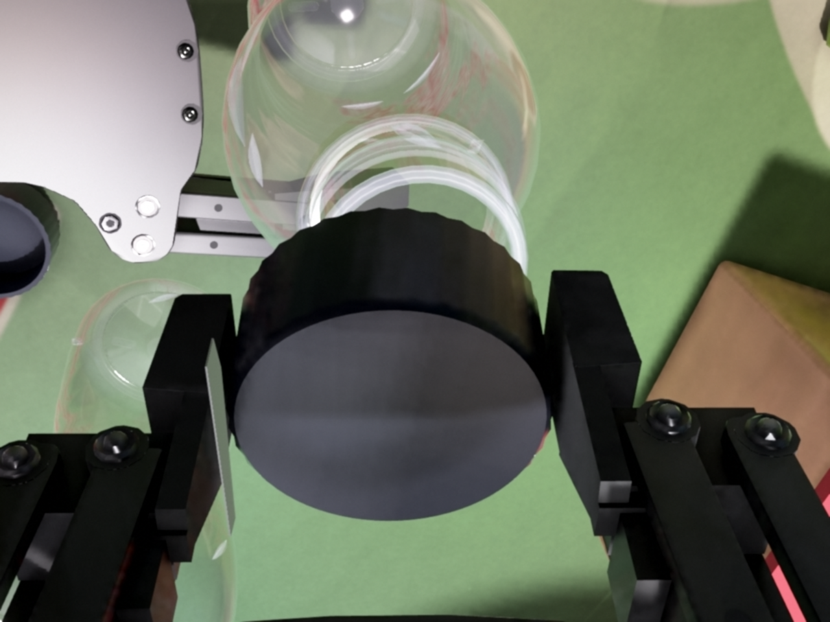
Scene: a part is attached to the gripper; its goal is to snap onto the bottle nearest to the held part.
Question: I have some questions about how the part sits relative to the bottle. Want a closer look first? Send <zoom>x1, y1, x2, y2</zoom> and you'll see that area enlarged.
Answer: <zoom>150, 100, 620, 570</zoom>
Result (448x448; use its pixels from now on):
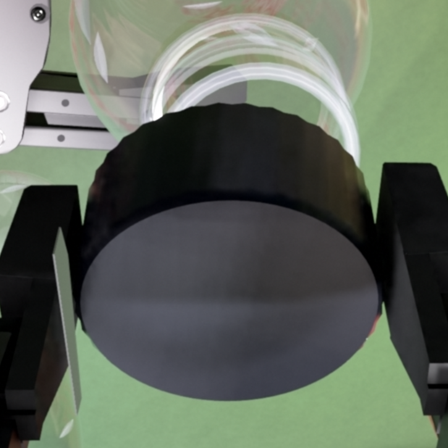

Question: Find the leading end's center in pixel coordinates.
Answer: (229, 217)

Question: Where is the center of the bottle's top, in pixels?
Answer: (258, 165)

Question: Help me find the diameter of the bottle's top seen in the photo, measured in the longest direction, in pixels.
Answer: 210 px

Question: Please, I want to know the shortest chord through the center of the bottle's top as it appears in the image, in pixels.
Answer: 186 px

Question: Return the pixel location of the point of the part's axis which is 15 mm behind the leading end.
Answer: (229, 295)

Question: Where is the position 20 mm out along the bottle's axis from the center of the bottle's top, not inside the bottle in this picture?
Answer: (277, 228)

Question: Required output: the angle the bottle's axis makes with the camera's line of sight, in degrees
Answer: 27 deg

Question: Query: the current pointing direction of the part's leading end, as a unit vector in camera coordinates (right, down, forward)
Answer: [-0.02, -0.66, 0.75]

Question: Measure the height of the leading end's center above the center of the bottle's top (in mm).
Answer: 16.2 mm

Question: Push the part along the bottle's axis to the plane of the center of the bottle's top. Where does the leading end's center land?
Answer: (218, 167)

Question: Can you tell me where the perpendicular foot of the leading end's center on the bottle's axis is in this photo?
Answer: (273, 215)

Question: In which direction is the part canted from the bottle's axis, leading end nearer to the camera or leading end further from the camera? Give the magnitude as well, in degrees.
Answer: Nearer, 12 deg

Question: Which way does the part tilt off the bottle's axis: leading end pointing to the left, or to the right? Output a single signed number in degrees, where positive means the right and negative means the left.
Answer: 8

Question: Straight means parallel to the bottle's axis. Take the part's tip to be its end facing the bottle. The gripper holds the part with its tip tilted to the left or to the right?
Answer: The tip is tilted to the right.

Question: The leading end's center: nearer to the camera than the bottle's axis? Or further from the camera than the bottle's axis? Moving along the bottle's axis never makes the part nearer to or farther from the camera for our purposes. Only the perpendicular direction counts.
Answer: Nearer

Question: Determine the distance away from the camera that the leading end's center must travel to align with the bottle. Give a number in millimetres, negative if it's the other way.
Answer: 1.4
